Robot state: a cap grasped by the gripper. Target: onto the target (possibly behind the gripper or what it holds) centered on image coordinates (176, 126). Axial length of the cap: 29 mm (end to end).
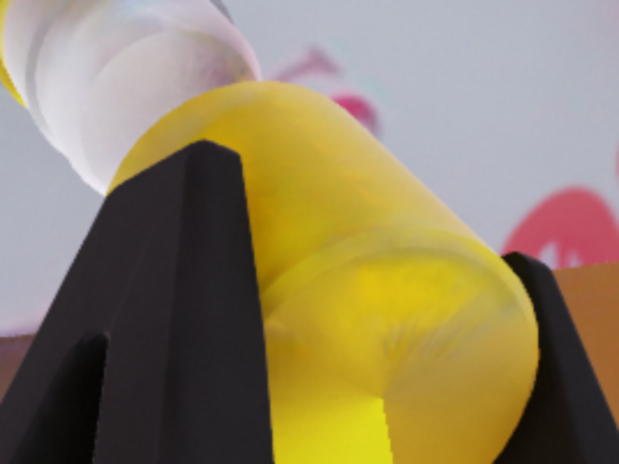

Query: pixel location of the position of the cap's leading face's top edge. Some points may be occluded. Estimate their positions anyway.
[245, 81]
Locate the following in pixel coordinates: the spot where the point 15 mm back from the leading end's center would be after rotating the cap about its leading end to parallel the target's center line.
[307, 305]
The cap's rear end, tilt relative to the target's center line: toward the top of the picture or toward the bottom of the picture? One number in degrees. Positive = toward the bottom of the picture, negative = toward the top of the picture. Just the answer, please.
0
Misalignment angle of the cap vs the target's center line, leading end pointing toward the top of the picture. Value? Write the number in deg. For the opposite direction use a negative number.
0
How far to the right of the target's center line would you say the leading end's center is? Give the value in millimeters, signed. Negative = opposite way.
0.8
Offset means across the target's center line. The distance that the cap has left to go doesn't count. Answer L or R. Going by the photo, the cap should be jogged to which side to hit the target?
L
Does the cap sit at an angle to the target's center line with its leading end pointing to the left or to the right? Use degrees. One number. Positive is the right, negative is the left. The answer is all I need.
0
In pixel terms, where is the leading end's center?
[243, 221]
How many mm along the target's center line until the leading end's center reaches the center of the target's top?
16.8 mm
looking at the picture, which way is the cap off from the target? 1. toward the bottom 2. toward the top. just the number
1
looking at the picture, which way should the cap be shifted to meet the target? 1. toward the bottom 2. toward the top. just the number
2
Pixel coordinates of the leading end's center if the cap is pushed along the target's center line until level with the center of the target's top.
[184, 143]
